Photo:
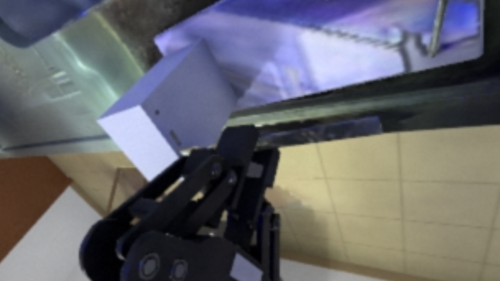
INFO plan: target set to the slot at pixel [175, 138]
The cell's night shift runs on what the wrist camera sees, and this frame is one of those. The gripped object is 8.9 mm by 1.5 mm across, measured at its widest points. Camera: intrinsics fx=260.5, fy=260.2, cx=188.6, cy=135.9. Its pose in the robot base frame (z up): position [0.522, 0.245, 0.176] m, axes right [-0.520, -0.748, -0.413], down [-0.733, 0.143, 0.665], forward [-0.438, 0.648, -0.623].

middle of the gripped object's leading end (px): (183, 154)
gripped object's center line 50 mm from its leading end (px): (264, 142)
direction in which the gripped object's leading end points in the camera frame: [-0.74, 0.15, 0.65]
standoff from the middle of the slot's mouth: 1.1 mm
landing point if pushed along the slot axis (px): (182, 154)
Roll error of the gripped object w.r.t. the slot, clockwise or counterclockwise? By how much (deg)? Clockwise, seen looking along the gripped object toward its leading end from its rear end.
Can't tell exactly from this view: probably between 6° counterclockwise and 42° counterclockwise. I'd look again from closer, or from another side.
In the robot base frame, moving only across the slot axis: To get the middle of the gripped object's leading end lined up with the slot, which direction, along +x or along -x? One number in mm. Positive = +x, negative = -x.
+10.1
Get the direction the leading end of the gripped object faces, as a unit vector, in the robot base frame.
[-0.01, 1.00, 0.00]
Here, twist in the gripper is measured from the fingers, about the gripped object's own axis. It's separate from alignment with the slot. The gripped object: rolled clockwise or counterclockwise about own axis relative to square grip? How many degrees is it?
Hard to tell from this view: somewhere between 16° clockwise and 20° counterclockwise. I'd look again from closer, or from another side.
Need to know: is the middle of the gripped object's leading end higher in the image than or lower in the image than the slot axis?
lower
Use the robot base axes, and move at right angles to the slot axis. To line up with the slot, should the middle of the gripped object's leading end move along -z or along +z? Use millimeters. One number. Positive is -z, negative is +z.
+3.3
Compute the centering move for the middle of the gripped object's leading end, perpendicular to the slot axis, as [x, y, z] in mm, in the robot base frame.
[10.1, 0.0, -3.3]
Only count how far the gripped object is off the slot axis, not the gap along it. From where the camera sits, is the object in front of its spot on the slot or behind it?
behind
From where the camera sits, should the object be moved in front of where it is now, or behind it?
in front
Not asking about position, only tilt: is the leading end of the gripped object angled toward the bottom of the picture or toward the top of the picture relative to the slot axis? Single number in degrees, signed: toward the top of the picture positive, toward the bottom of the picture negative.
-1
